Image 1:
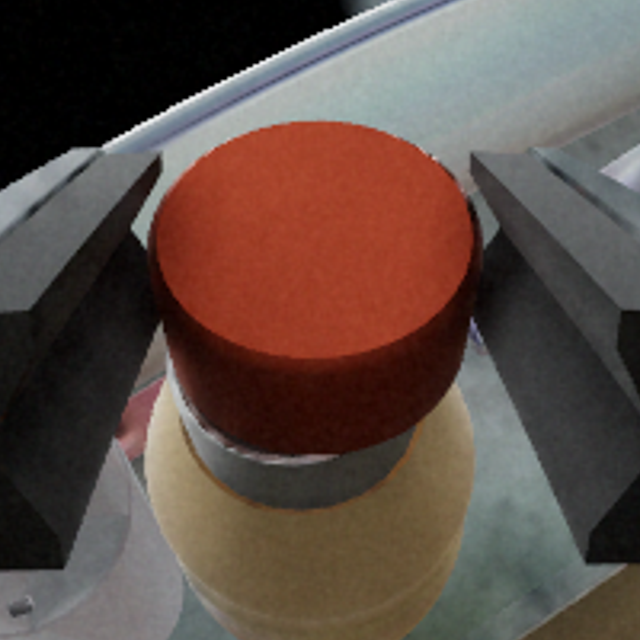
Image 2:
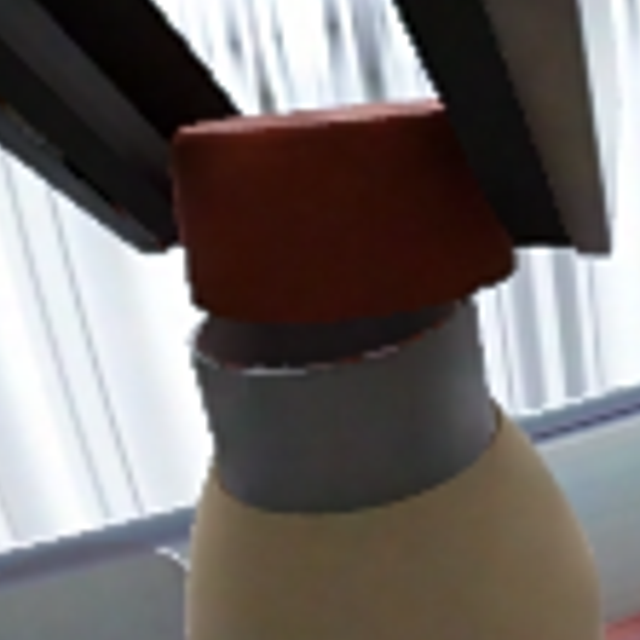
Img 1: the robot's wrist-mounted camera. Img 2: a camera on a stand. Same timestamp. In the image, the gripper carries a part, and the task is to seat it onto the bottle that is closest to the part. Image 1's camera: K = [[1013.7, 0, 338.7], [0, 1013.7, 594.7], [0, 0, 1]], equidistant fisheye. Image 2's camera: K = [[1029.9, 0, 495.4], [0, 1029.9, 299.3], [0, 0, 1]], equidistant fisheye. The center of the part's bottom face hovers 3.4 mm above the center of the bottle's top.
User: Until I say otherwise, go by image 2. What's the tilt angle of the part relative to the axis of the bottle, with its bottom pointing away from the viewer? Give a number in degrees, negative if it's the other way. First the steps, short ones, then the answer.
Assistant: If it were straight, the part would be seen about 71° from end-on
It's seen about 78° from end-on
Its back end leans 78 - 71 = 7° away from the viewer, so its bottom points toward the viewer
Answer: -7
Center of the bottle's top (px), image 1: (295, 346)
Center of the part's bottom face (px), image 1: (316, 323)
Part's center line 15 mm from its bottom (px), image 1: (315, 253)
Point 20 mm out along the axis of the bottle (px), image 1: (286, 274)
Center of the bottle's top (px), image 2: (328, 309)
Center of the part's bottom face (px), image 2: (352, 277)
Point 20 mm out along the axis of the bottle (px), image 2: (299, 150)
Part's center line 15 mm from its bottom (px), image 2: (339, 154)
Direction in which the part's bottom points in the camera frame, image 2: [0.07, 0.97, 0.24]
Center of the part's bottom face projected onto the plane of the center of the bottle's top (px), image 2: (356, 303)
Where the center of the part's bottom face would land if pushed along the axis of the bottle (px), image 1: (317, 334)
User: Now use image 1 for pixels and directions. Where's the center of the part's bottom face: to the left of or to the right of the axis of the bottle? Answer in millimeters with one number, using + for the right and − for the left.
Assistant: 3.2
